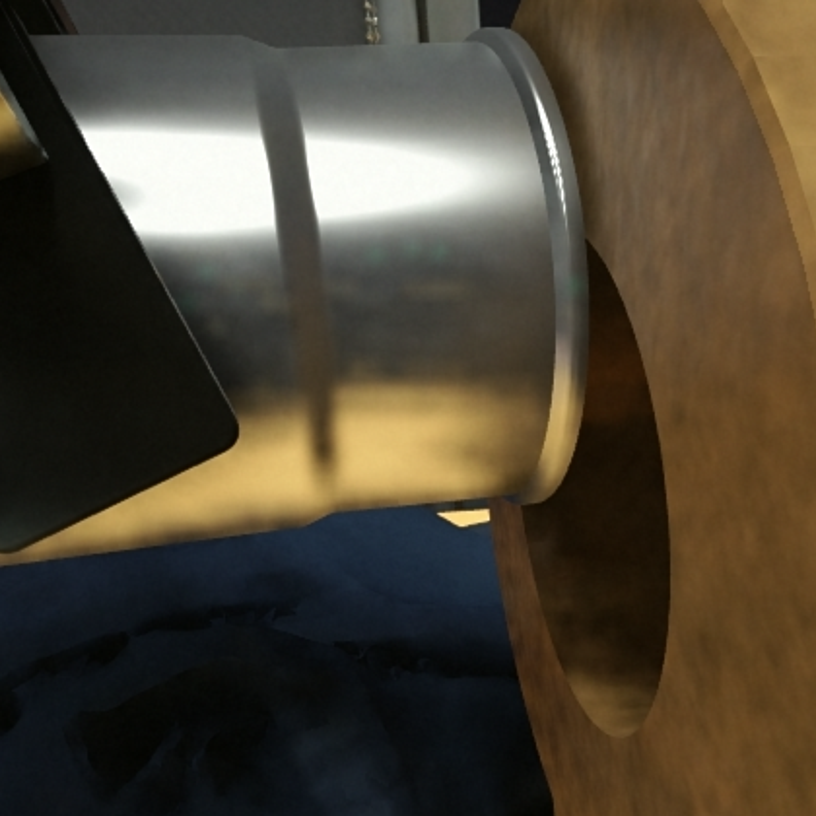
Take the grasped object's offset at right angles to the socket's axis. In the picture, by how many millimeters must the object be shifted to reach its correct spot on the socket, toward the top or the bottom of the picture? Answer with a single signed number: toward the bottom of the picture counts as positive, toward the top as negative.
+25.5 mm
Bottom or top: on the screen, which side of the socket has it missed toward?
top
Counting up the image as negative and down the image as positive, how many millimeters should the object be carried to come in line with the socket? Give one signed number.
+25.5 mm
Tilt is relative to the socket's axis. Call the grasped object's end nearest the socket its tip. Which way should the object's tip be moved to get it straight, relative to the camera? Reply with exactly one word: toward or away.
toward
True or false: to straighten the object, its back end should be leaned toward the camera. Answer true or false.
false
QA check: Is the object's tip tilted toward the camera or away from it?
The tip is tilted 4° away from the camera.
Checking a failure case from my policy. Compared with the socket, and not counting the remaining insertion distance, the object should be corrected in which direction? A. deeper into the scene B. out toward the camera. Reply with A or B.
B
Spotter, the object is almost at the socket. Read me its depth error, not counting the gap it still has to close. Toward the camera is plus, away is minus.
-12.4 mm
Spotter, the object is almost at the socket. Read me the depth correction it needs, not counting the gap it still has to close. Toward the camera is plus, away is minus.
+12.4 mm
